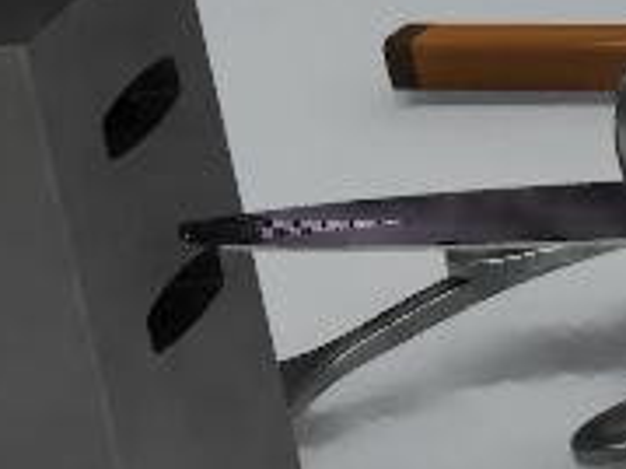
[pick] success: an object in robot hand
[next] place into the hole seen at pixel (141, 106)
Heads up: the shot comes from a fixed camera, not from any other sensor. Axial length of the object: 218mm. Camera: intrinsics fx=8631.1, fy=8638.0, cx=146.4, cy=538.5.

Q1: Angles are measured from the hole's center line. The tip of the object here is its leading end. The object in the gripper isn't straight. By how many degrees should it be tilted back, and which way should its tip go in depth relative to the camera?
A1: 2°, tip away from the camera
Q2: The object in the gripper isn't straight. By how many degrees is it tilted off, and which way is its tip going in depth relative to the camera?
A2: 2°, tip toward the camera
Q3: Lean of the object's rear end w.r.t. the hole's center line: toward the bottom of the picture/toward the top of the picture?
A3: Down
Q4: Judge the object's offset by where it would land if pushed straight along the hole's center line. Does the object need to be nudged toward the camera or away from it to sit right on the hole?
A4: Away from it
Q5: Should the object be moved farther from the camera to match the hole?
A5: Yes
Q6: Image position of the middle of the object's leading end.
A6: (176, 230)
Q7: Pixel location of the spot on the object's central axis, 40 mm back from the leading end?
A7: (529, 217)
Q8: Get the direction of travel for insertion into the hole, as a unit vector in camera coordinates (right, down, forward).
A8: [-0.91, 0.06, 0.42]
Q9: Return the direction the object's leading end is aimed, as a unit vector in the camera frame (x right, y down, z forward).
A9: [-0.92, 0.02, 0.38]
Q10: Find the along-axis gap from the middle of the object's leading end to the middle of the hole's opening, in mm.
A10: 5.6 mm
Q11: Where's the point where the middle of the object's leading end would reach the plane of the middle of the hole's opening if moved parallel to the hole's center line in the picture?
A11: (128, 234)
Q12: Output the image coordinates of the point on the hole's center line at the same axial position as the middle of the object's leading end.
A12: (189, 102)
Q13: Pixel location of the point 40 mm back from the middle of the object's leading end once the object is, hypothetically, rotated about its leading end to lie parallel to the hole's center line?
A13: (522, 202)
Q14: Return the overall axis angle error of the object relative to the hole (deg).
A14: 3°
